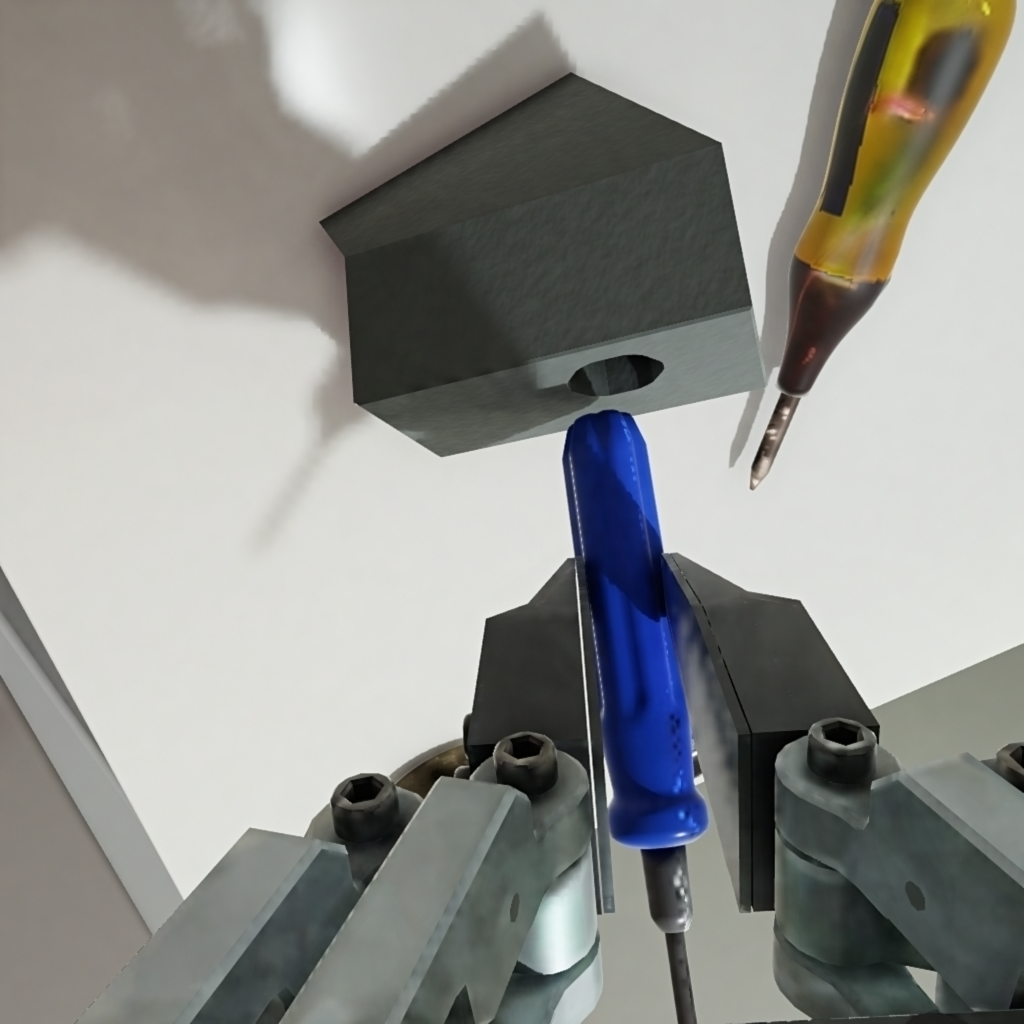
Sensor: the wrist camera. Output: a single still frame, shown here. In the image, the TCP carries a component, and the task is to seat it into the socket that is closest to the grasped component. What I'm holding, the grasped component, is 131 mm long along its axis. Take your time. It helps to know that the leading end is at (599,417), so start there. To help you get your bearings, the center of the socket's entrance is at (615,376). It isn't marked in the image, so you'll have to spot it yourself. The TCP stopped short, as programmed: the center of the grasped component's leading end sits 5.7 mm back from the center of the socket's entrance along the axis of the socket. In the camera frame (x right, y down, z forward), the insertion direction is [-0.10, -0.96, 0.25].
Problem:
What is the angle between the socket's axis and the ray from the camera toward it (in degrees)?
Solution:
68°
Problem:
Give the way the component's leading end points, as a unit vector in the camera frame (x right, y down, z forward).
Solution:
[-0.11, -0.97, 0.23]
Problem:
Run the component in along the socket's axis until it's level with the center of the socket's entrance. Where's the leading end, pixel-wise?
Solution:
(595,385)
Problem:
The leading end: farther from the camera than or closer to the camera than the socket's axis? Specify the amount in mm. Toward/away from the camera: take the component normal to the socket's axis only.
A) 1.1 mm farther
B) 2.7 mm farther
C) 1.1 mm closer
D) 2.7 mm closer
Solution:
B
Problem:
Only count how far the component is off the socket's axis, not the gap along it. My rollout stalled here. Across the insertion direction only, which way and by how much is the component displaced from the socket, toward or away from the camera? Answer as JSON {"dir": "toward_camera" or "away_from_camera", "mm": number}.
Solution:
{"dir": "away_from_camera", "mm": 2.7}
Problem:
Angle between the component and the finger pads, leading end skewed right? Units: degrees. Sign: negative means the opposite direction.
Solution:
-3
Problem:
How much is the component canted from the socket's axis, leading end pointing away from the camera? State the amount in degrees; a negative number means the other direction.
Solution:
-1
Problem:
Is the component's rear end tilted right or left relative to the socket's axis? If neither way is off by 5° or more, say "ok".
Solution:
ok
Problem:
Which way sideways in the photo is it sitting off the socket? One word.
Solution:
left
